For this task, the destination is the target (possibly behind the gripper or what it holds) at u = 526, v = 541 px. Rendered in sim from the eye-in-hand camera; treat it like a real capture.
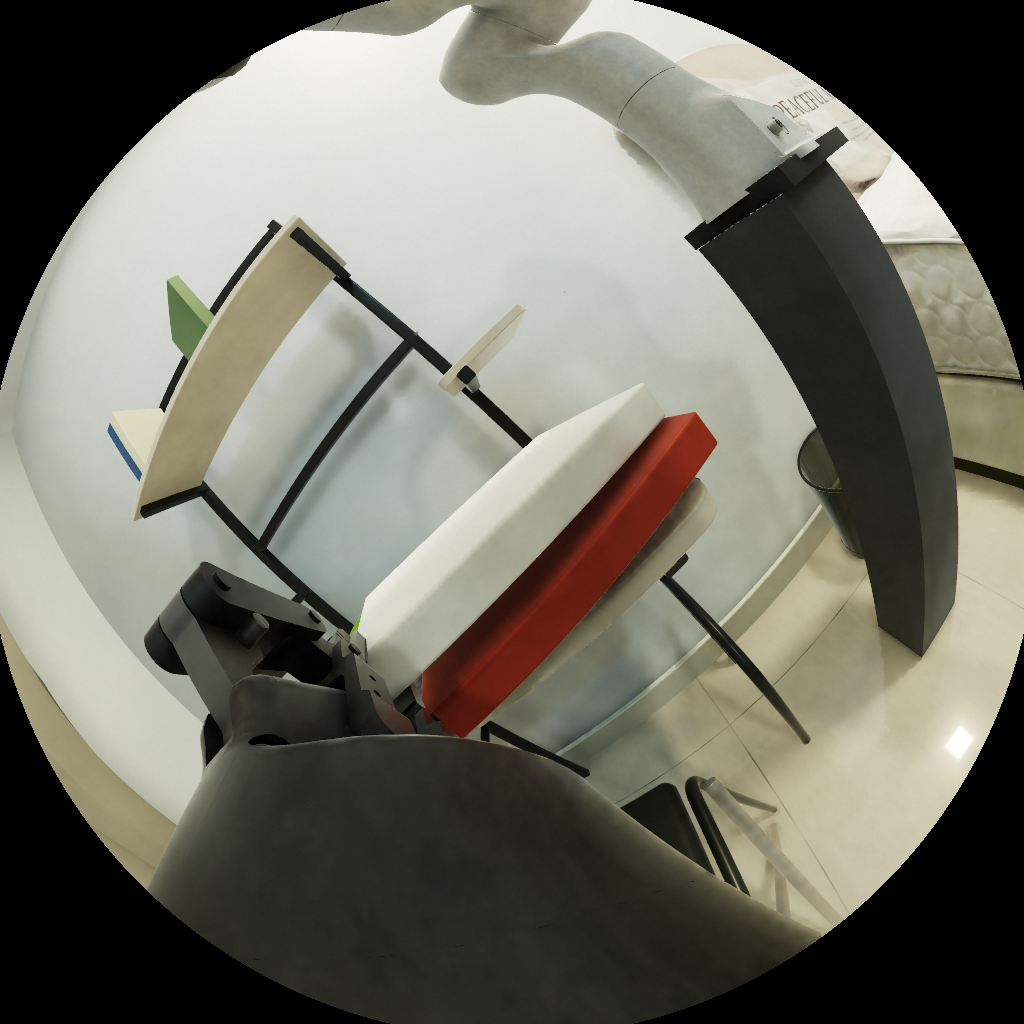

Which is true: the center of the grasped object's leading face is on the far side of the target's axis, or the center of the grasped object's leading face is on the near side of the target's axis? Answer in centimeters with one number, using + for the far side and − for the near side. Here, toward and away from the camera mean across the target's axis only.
0.13
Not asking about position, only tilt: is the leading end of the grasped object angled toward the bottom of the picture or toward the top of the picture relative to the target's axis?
down
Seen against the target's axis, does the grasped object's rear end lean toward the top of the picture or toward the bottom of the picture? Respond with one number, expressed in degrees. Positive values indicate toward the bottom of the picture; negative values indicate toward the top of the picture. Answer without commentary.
-6.5
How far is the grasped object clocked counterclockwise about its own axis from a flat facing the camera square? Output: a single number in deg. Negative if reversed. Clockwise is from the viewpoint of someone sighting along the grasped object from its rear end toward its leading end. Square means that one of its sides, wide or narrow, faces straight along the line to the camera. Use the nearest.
11.4
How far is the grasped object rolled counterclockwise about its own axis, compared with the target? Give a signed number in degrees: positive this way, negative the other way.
10.9
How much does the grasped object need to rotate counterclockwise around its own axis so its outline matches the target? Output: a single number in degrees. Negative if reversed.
-10.9
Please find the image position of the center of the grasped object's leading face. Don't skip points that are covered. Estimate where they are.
[500, 537]
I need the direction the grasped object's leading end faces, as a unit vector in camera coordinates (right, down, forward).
[0.64, 0.74, 0.21]
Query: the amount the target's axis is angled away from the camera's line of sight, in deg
72.4°
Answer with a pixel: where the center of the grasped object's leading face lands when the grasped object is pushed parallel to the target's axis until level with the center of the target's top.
[516, 551]
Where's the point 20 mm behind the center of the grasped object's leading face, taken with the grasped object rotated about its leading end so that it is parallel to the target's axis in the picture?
[476, 516]
